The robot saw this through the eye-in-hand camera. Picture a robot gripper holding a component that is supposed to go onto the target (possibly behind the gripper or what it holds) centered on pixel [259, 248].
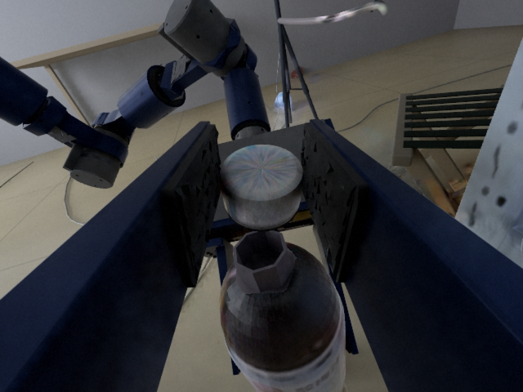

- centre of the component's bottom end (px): (262, 199)
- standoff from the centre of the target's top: 22 mm
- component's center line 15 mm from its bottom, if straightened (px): (253, 169)
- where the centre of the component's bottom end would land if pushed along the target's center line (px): (271, 235)
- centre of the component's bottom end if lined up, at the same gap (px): (246, 212)
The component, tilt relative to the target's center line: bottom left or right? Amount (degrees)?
left, 8°
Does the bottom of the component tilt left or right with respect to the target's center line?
left
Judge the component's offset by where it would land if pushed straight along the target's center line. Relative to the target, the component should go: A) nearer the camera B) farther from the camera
A
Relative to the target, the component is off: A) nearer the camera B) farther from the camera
B
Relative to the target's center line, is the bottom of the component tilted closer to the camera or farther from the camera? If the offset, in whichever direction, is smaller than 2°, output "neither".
farther
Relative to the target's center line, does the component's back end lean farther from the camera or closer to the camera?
closer
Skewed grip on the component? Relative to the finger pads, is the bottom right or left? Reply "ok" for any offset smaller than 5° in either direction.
ok
